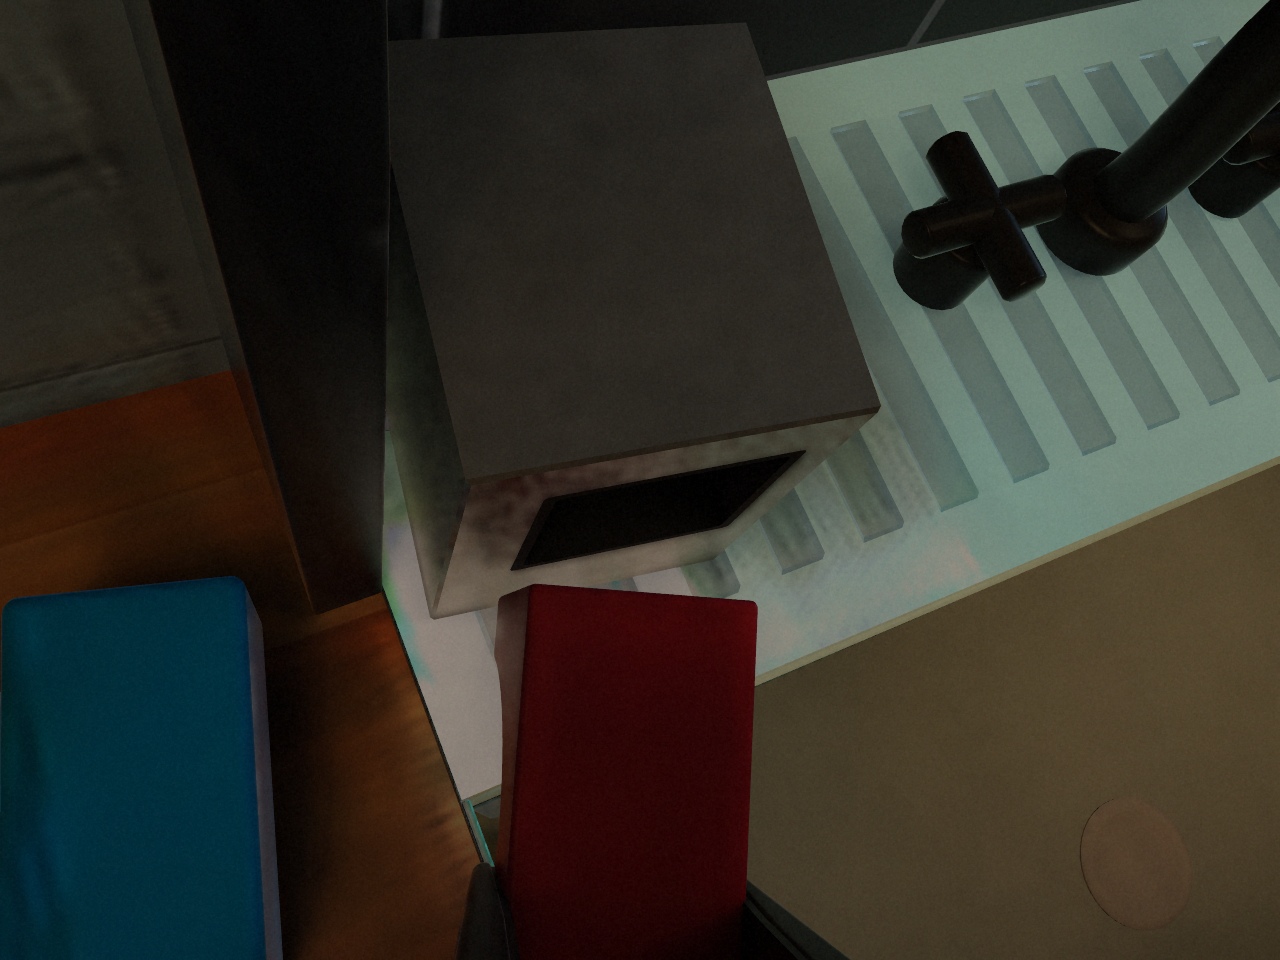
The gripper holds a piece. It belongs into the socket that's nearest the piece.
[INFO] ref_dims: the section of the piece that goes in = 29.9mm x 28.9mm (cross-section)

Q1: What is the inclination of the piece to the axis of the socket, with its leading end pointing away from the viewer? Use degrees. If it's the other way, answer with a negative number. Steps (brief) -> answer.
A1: If it were straight, the piece would be seen about 80° from end-on
It's seen about 86° from end-on
Its back end leans 86 - 80 = 6° away from the viewer, so its leading end points toward the viewer
Final answer: -6
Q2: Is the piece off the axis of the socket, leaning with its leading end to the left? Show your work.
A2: Leading end at [620, 597]
30 mm back along its center line: [606, 823]
If it were straight, that would be at [679, 817]
The difference has a component of 72.8 px to the left
At about 7.6 px/mm, that's 72.8 / 7.6 = 9.6 mm
Its back end leans asin(9.6 / 30) = 19° that way, so its leading end points to the right
Final answer: No
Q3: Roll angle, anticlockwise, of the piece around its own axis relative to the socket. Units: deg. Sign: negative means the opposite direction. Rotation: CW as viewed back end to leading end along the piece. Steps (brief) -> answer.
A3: Across its leading end, its midline runs from [512, 589] to [722, 605]
Matched to the socket, that would run from [512, 589] to [723, 605]
So it's rolled about 1° clockwise
Final answer: -1
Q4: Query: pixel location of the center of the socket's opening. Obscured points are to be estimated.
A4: [648, 514]
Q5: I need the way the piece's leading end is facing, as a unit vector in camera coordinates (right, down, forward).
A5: [0.06, -0.98, 0.18]
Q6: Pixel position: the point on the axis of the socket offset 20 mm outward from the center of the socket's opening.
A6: [687, 653]
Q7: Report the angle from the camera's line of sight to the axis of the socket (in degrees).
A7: 76 degrees
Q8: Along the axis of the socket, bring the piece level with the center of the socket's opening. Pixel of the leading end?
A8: [602, 529]
